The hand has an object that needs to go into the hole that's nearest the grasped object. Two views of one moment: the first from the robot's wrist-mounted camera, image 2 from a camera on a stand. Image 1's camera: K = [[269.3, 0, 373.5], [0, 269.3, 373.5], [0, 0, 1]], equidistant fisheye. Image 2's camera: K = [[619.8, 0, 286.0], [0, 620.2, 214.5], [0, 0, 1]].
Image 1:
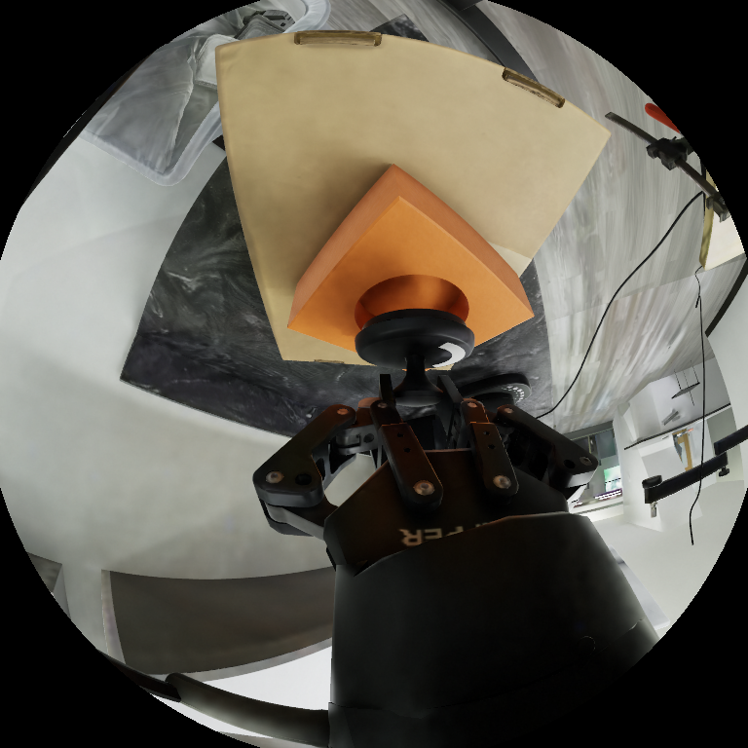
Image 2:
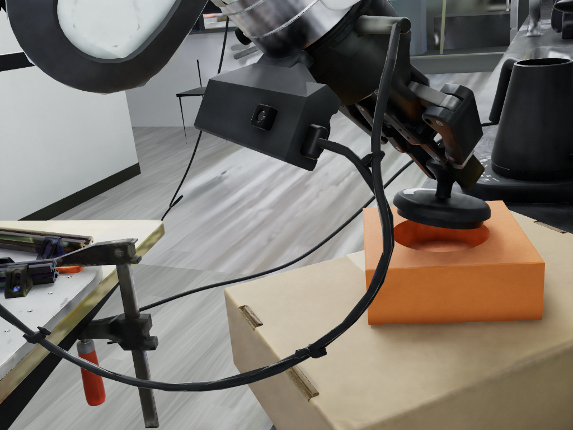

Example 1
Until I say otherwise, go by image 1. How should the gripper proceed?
Swing the object's rear end 3 degrees right and 12 degrees towards the camera, pivoting on its leading end. Move the object 1 mm towards the camera. Then slide it straight in.
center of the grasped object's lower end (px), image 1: (414, 332)
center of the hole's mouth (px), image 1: (412, 316)
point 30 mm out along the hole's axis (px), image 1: (415, 355)
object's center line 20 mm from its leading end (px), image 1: (415, 362)
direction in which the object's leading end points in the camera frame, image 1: [0.01, -0.97, 0.23]
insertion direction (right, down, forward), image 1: [0.00, -0.90, 0.44]
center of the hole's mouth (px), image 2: (439, 232)
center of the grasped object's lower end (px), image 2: (439, 217)
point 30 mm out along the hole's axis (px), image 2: (439, 196)
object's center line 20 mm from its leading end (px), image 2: (443, 193)
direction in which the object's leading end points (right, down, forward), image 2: [-0.10, 0.97, 0.24]
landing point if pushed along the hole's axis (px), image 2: (439, 231)
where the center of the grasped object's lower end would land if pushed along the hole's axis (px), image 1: (413, 316)

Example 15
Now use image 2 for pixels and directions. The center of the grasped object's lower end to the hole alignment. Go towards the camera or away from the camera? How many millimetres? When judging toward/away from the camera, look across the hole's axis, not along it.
1 mm towards
